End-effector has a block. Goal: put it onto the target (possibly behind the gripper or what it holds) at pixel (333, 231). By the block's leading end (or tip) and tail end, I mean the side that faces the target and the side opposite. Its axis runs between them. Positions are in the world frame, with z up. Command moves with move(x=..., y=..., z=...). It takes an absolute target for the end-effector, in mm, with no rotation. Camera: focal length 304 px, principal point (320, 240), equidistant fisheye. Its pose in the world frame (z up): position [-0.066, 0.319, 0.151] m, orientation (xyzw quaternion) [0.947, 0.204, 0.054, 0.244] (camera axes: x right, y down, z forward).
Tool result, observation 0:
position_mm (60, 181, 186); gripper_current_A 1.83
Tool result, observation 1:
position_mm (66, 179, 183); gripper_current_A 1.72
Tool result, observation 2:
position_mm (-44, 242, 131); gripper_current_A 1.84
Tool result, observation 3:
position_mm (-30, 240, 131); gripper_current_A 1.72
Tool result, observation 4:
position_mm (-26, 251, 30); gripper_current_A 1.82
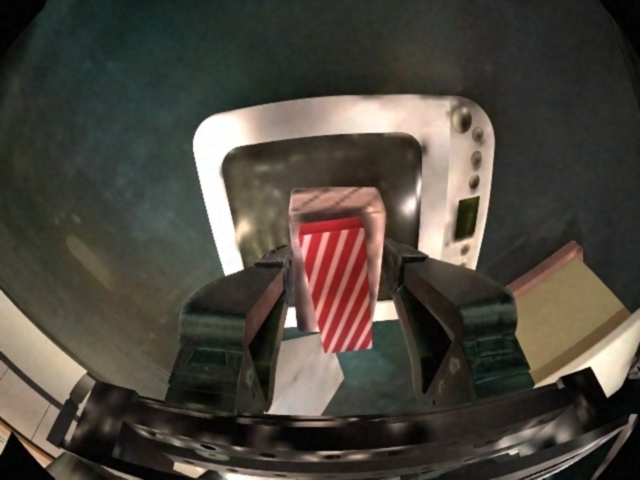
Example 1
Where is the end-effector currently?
(-26, 251, 30)

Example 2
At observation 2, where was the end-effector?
(-44, 242, 131)

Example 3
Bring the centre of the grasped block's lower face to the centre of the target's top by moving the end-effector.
move(x=-22, y=245, z=-7)

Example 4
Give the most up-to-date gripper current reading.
1.82 A
